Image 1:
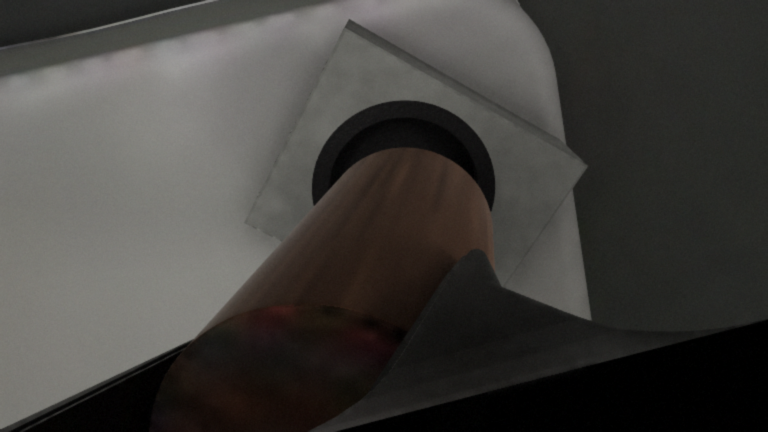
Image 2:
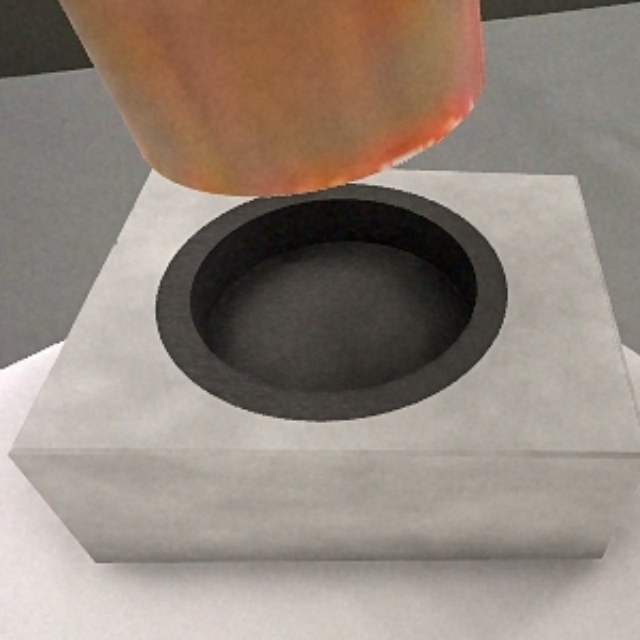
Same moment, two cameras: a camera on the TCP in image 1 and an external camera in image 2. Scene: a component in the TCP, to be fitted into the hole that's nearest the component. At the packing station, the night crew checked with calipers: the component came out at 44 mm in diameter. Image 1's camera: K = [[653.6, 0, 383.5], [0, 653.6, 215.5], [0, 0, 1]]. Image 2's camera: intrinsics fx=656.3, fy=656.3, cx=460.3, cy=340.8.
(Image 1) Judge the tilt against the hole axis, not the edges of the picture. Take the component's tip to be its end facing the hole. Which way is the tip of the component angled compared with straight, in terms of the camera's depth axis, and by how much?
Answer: Away from the camera, 5°
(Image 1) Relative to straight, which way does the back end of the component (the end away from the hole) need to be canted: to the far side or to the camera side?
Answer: Far side
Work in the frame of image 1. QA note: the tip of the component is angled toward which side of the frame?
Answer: Right
